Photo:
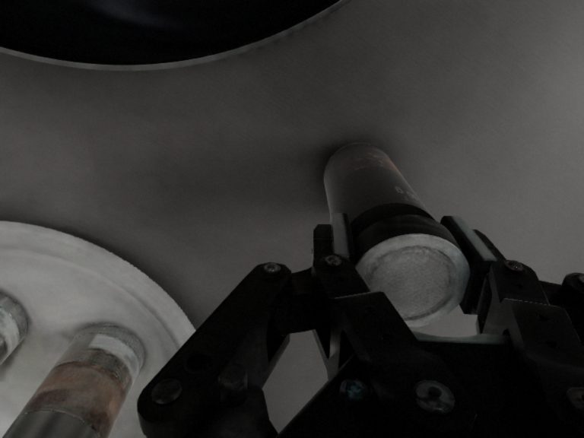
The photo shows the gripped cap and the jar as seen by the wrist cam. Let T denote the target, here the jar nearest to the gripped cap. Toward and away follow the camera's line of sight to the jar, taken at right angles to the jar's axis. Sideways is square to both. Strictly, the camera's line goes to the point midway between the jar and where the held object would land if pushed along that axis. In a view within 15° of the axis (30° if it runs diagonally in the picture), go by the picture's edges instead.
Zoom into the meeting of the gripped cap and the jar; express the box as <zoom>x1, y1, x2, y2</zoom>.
<zoom>280, 160, 510, 390</zoom>
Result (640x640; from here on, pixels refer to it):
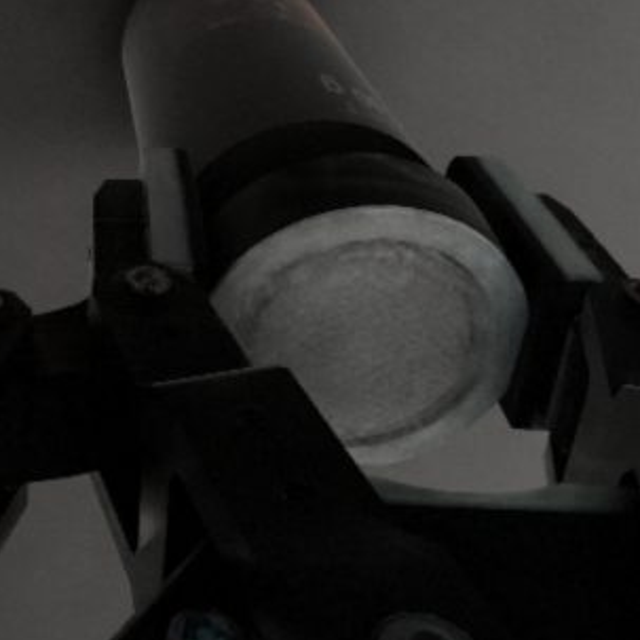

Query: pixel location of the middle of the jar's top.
(308, 254)

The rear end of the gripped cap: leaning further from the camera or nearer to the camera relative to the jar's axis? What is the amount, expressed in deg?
Further, 5°

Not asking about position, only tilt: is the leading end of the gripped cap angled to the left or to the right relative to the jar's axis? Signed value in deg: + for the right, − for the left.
3

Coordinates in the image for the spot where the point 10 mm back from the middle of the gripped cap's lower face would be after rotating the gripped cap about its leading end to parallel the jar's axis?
(356, 328)

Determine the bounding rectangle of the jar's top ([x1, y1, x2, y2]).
[163, 120, 454, 374]

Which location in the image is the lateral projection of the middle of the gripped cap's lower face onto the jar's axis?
(322, 287)

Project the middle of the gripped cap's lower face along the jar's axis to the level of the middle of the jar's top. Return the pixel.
(322, 253)

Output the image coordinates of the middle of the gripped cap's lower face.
(337, 286)

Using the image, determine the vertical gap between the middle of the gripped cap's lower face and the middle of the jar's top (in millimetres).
8.8 mm

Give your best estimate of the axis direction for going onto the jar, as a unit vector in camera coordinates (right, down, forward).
[0.01, -0.42, 0.91]

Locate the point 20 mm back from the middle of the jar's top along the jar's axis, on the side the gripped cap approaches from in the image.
(342, 334)

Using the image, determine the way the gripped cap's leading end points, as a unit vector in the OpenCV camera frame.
[0.02, -0.50, 0.86]
